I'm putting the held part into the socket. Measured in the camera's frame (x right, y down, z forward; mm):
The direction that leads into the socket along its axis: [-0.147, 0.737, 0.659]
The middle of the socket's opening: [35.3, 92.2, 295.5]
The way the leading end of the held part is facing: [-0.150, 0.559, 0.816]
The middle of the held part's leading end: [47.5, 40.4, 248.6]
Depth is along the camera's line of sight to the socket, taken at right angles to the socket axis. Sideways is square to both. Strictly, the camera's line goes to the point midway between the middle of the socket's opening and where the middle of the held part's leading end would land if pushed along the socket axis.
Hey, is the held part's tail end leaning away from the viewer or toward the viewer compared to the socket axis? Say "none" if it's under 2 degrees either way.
Toward

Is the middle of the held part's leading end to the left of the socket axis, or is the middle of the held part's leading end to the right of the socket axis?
Right

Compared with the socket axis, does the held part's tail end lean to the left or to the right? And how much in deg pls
6 degrees right
